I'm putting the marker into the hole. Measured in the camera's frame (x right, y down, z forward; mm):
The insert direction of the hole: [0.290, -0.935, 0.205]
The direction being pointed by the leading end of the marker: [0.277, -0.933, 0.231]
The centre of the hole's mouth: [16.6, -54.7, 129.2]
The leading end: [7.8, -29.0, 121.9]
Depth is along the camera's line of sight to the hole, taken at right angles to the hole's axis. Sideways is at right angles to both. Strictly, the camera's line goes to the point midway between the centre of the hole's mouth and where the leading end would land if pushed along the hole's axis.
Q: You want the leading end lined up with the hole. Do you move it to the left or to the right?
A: Right

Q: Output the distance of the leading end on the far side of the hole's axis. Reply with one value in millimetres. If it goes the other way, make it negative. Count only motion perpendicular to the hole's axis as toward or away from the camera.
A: -2

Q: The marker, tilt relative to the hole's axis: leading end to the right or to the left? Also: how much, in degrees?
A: 1° left

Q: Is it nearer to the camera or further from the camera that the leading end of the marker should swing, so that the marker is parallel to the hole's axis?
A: Nearer
